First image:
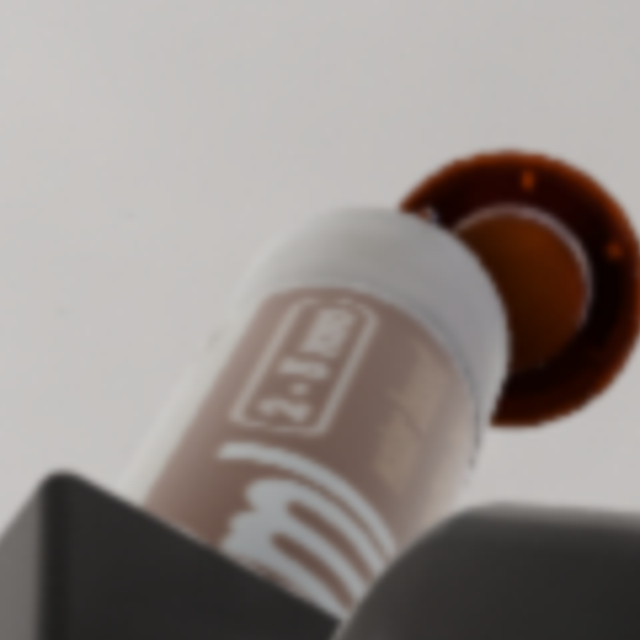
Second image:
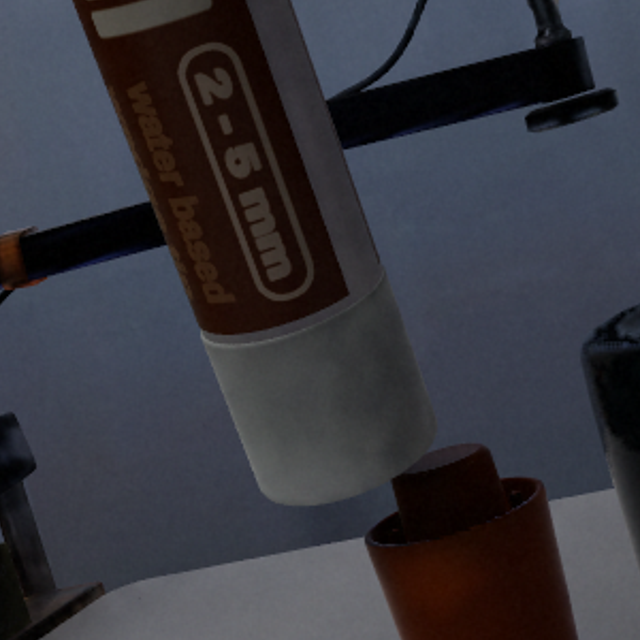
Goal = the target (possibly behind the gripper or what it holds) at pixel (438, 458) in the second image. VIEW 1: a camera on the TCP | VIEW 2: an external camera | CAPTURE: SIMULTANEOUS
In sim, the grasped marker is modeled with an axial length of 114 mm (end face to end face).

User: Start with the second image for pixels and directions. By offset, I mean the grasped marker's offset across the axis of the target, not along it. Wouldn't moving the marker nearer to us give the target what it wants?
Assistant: No

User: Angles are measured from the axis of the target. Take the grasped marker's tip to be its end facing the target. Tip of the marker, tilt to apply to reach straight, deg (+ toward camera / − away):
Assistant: 15°

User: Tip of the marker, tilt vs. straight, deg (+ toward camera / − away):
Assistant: -15°

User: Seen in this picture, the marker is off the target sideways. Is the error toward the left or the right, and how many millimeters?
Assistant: Toward the left, 7.9 mm

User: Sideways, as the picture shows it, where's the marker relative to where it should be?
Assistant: Too far left

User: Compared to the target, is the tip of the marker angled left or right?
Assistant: Right.

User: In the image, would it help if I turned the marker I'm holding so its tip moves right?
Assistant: No
